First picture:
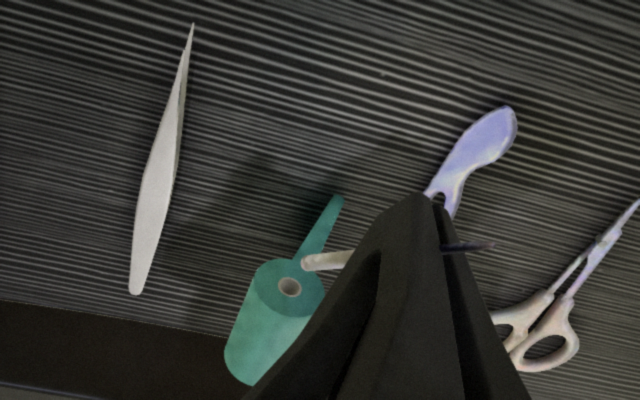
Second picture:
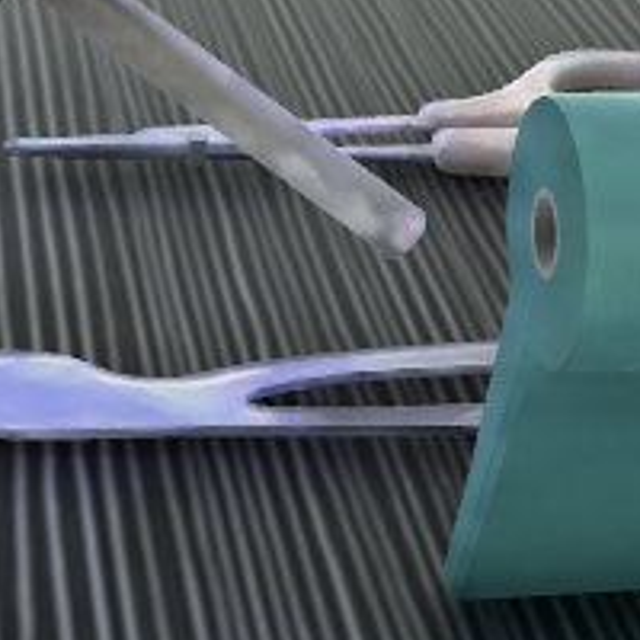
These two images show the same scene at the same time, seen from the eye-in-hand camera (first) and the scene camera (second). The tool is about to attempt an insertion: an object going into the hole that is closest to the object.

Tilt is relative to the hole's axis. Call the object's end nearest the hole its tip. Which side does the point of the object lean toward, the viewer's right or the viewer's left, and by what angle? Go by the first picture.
The viewer's left, 21°

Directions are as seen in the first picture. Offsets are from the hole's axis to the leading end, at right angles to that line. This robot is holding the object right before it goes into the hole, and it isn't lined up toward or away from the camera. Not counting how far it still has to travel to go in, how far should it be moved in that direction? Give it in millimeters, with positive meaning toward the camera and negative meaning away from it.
+1.6 mm

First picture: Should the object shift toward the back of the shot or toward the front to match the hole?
Toward the front

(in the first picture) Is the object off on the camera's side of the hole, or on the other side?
the other side

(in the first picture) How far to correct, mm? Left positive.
1.4 mm

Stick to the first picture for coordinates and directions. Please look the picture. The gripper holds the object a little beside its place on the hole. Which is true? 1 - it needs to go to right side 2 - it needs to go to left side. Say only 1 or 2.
2

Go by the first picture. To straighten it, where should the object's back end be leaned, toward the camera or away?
It should be leaned away from the camera.

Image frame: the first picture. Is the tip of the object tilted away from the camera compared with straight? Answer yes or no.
yes

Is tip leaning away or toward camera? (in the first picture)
away
